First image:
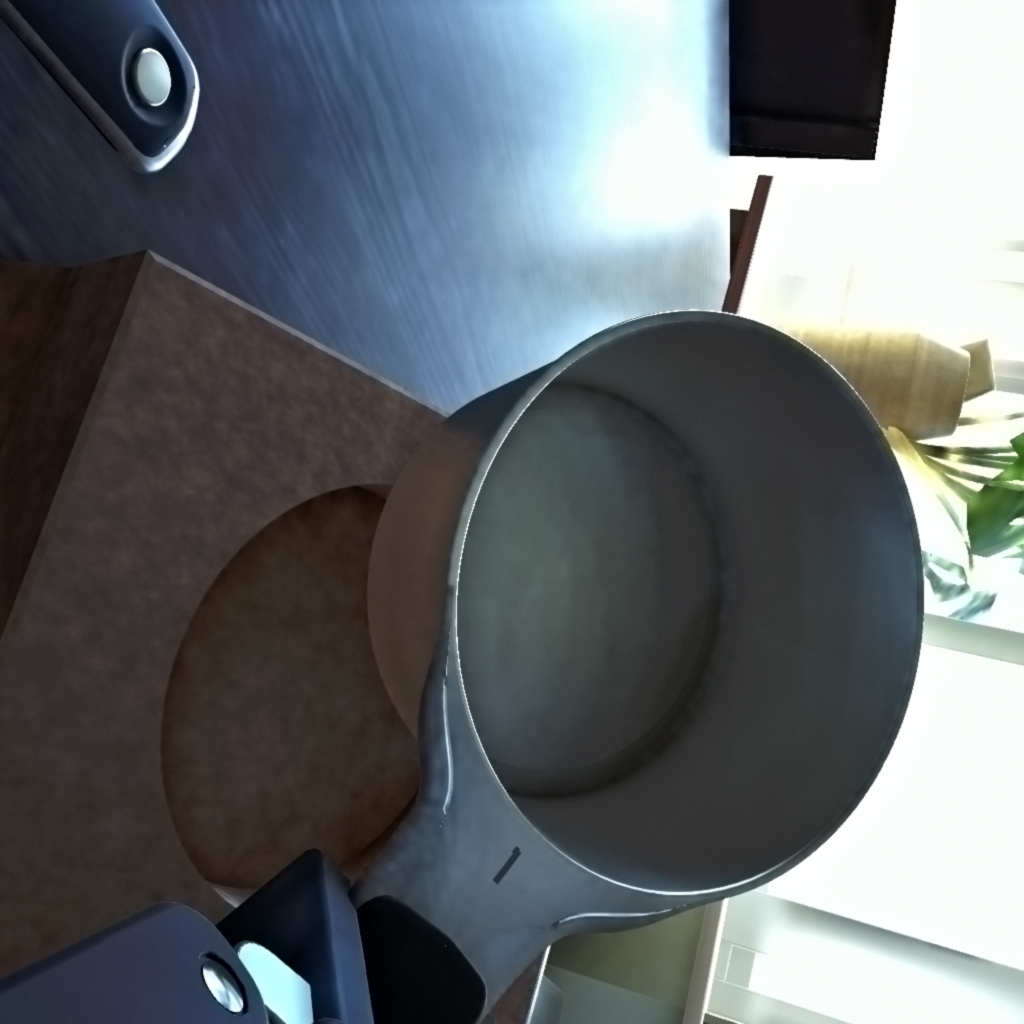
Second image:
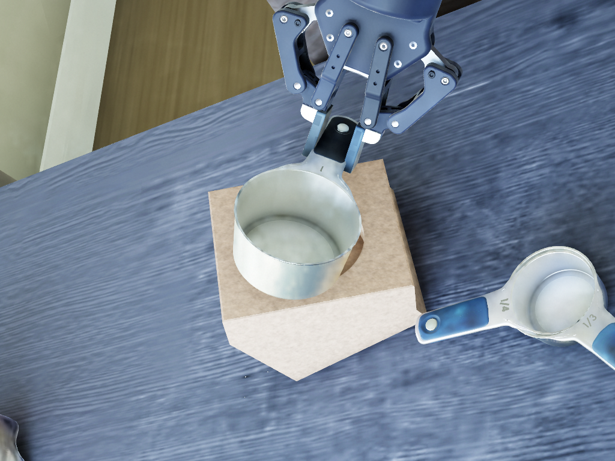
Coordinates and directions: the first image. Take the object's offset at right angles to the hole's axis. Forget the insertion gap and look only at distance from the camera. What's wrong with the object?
Too far from the camera.
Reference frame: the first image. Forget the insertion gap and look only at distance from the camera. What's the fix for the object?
Move it toward the camera.
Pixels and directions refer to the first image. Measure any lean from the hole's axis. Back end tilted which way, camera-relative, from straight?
Toward the camera.
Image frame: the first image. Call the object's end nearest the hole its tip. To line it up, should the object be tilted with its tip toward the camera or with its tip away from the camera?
Tilt it 17.3° with its tip toward the camera.
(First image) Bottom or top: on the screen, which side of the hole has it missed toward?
top
